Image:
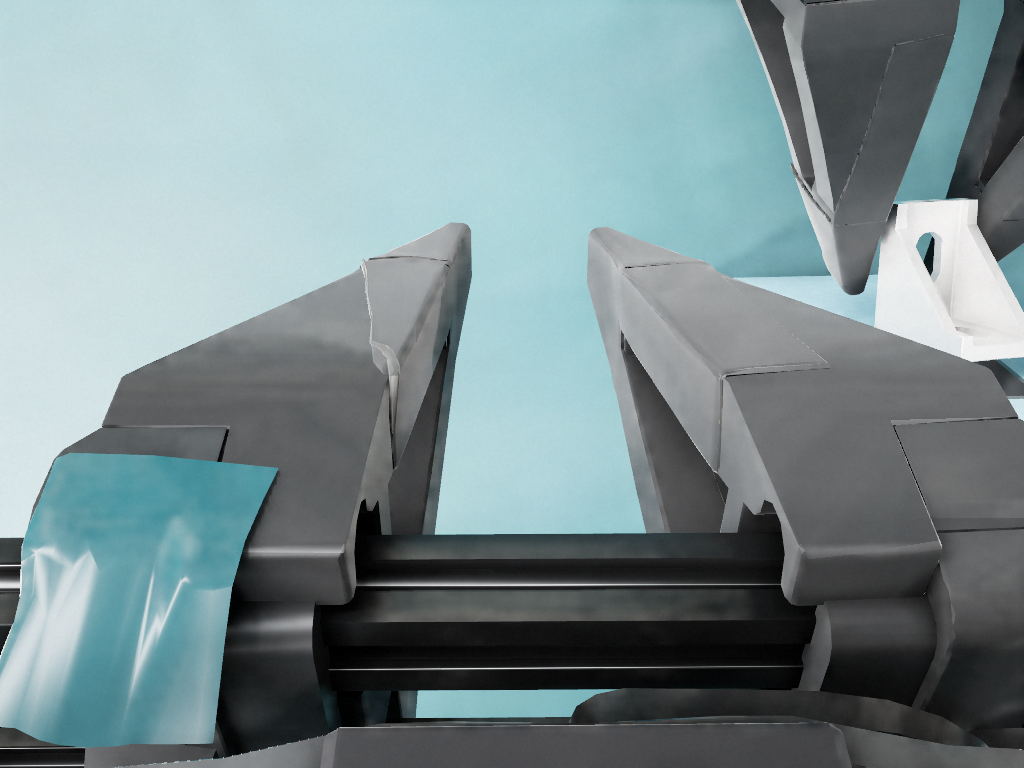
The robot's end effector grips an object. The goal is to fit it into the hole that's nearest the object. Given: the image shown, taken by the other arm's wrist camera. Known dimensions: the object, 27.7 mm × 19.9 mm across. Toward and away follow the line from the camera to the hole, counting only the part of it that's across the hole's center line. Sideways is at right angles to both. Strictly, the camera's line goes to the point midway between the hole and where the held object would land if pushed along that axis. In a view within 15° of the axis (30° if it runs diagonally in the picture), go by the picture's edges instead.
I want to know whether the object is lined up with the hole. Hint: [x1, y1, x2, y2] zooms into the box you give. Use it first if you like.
[724, 120, 1024, 420]
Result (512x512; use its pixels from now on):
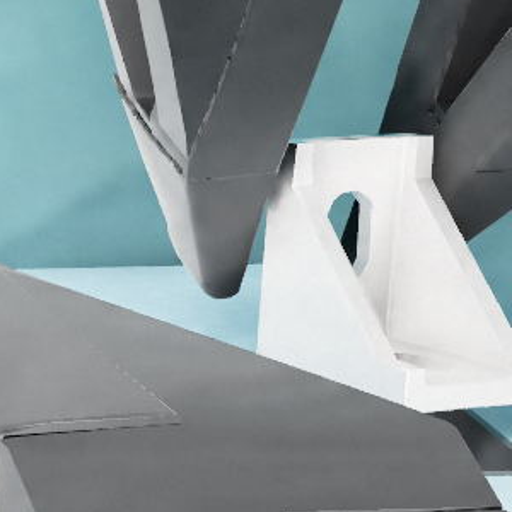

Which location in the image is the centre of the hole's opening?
[381, 422]

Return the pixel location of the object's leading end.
[397, 383]

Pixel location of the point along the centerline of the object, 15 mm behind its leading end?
[407, 255]

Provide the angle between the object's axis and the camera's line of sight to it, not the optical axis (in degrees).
78°

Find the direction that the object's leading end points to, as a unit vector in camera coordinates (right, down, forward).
[0.03, 0.97, 0.25]

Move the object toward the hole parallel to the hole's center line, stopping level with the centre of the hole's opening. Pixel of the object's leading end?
[390, 430]

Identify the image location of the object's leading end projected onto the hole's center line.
[388, 375]

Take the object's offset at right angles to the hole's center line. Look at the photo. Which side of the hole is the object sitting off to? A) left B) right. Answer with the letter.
B

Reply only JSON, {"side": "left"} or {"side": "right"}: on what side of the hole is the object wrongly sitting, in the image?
{"side": "right"}

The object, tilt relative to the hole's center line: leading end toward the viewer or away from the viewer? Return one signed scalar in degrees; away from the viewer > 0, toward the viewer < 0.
-7

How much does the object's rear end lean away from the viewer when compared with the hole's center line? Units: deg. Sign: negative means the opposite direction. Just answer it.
7

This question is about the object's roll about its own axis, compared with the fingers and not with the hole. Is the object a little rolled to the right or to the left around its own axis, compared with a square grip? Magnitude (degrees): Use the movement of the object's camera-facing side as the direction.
right, 11°

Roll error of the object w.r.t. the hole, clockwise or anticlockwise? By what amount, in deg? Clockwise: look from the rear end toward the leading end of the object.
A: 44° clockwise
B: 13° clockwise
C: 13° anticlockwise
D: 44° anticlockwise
C

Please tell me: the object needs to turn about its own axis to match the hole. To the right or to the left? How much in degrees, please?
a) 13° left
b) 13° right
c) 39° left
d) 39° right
a

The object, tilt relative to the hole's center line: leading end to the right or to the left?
right

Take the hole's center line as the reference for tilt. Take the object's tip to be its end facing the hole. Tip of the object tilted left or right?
Right

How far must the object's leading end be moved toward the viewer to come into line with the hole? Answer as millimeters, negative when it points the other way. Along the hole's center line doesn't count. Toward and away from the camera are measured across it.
-2.4

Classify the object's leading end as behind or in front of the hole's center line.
in front
